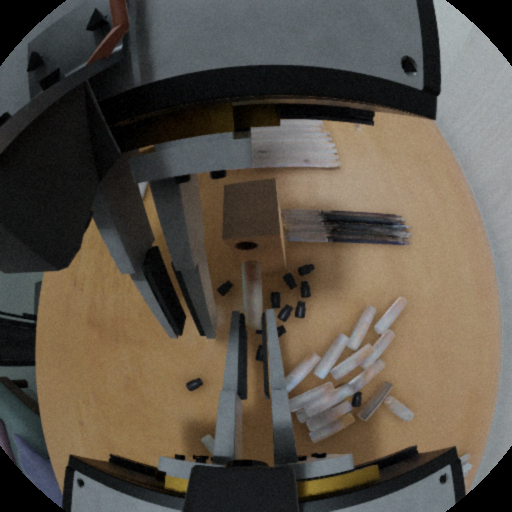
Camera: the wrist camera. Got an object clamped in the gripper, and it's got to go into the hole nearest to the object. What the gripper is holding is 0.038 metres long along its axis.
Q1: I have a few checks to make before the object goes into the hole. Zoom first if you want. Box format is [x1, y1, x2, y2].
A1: [210, 200, 330, 320]
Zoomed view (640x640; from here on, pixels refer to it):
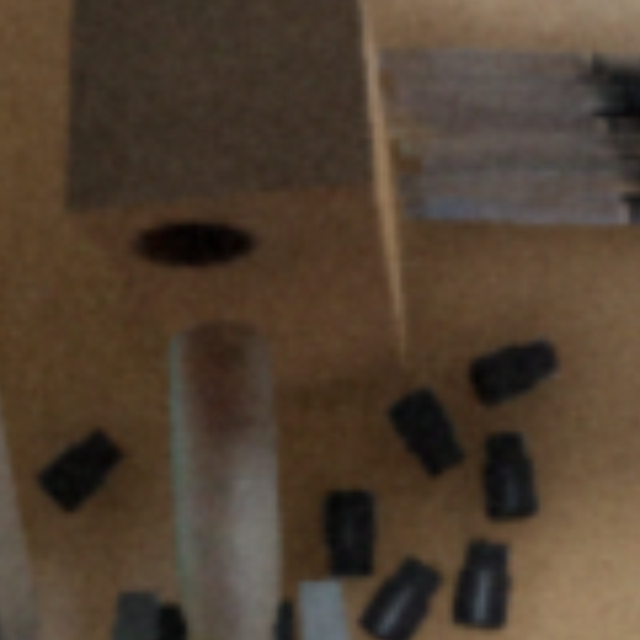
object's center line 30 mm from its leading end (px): (230, 615)

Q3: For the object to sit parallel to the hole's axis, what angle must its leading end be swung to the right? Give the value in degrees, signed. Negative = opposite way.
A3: 0
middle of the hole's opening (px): (194, 245)
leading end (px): (219, 330)

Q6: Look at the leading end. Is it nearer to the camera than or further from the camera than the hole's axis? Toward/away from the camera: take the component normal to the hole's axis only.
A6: further
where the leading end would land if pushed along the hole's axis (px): (217, 262)

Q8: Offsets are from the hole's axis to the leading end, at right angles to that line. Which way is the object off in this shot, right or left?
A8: It's off to the right.
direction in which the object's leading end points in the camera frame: [-0.04, -0.96, 0.29]
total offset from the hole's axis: 6.0 mm
